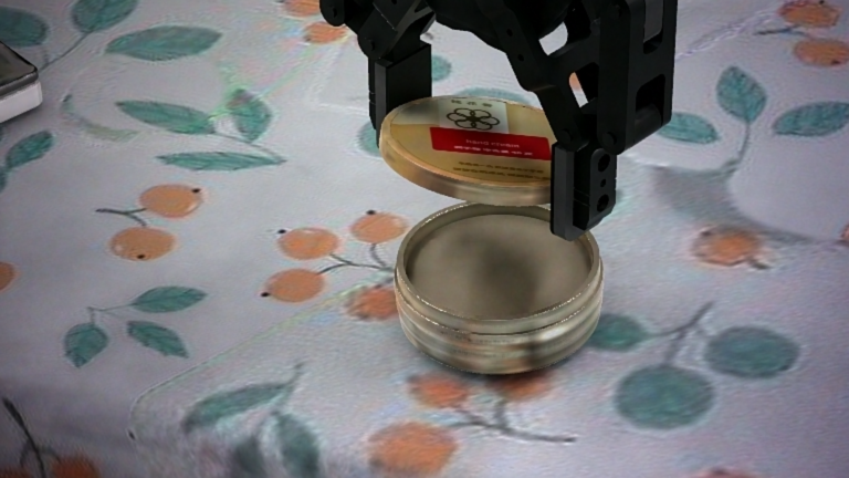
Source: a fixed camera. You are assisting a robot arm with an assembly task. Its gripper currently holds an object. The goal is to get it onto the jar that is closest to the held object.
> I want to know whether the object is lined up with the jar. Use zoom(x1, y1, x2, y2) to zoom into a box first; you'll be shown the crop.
zoom(240, 0, 680, 440)
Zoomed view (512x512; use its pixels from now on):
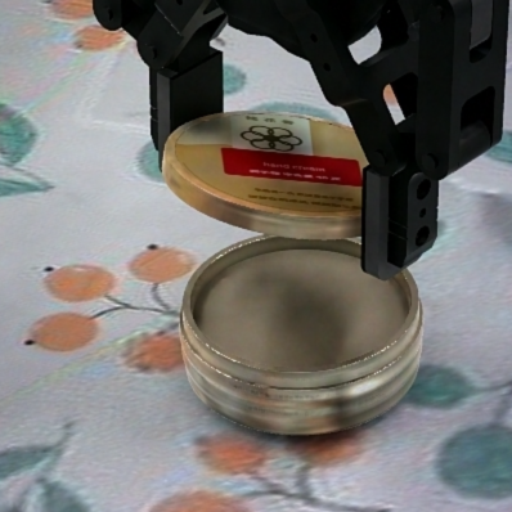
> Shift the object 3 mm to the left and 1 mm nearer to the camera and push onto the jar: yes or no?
No. That move goes the wrong way. Tilt the object's back end 9° to the left and 11° nearer to the camera, pivoting on its bottom. Shift the object 3 mm to the right and 1 mm nearer to the camera. Then guide it straight on.
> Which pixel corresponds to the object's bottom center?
[287, 184]
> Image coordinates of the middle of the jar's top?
[300, 298]
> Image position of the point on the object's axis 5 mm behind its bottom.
[289, 168]
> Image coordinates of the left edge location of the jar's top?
[181, 302]
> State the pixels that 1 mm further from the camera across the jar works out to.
2.0
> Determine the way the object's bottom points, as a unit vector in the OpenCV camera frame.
[-0.13, 0.89, 0.44]
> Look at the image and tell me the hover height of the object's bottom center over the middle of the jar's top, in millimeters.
42 mm
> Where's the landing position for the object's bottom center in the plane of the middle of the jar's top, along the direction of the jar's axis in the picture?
[290, 297]
